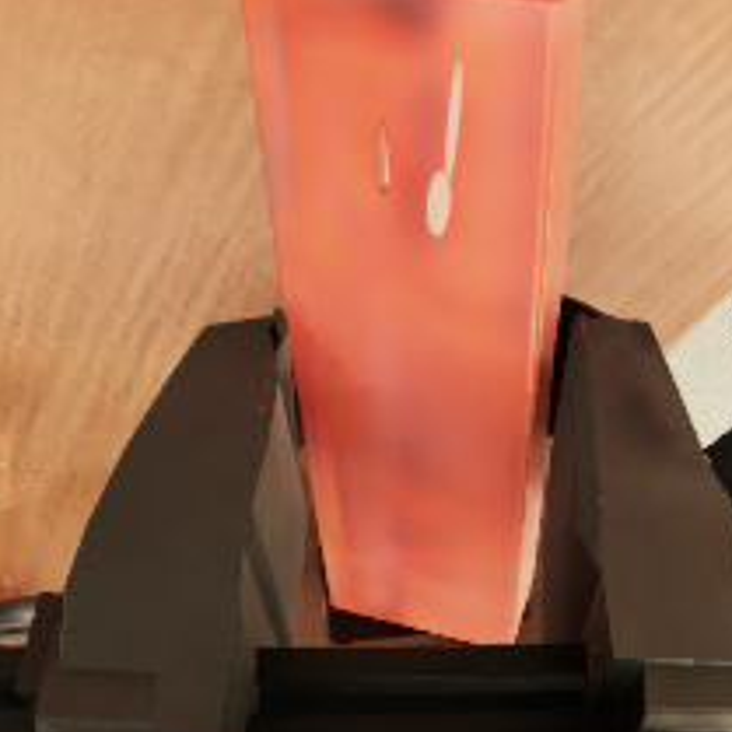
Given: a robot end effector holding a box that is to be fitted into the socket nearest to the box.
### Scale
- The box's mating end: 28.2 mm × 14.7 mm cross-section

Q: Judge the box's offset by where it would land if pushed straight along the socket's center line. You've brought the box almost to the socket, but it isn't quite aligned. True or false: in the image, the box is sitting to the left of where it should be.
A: False
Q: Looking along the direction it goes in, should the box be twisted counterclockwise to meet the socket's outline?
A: Yes.
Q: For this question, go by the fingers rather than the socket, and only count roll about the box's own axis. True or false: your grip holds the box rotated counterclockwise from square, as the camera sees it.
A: False
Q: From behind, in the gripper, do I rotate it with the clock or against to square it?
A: against
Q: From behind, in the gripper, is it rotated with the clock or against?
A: with
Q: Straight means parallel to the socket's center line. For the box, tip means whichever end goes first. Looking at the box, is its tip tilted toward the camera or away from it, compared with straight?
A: toward
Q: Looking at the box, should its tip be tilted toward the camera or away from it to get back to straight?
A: away
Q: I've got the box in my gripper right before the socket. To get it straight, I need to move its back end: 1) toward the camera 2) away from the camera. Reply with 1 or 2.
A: 1
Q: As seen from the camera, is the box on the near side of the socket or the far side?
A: near
